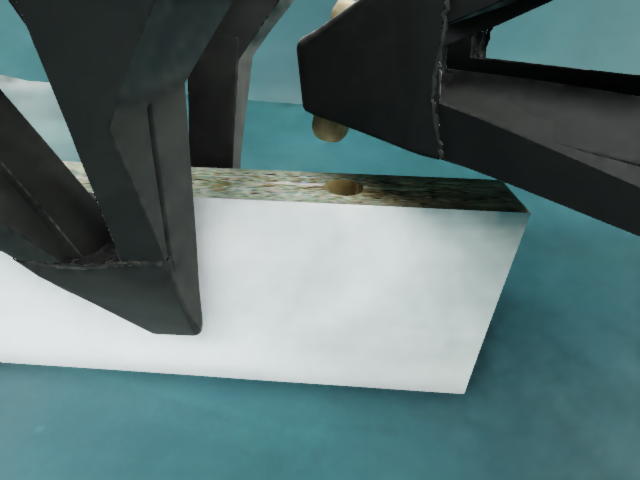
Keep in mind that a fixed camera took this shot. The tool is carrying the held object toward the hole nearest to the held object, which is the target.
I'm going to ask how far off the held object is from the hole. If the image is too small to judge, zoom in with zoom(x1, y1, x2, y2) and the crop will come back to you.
zoom(270, 110, 380, 220)
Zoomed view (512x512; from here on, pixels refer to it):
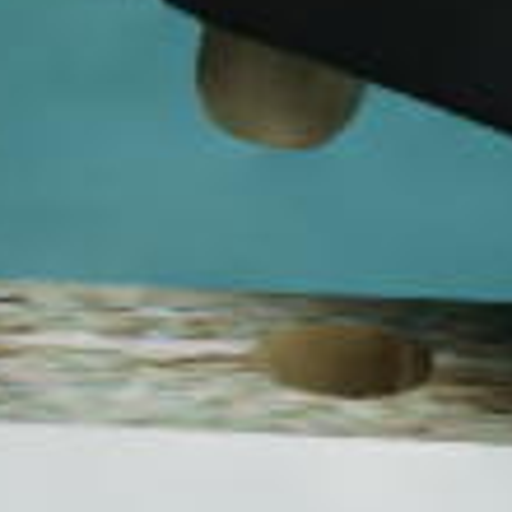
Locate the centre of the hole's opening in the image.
(342, 359)
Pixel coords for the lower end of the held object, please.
(270, 125)
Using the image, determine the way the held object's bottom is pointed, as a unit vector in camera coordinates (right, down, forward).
[-0.18, 0.77, 0.61]
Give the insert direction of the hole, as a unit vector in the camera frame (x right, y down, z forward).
[-0.02, 0.85, 0.53]
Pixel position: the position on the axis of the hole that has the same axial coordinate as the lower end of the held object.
(352, 179)
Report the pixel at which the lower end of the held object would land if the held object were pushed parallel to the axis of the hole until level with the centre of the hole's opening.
(265, 294)
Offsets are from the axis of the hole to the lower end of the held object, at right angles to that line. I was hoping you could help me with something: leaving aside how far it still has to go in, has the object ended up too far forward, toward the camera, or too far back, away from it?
back
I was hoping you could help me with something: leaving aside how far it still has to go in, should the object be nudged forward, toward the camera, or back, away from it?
forward
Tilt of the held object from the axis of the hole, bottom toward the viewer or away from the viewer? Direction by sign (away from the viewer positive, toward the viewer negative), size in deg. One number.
6
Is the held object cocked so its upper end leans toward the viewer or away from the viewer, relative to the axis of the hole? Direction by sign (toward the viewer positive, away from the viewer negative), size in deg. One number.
6
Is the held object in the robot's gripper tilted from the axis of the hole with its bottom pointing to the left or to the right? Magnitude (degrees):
10° left
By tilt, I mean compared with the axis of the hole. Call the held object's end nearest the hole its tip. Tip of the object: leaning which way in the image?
Left
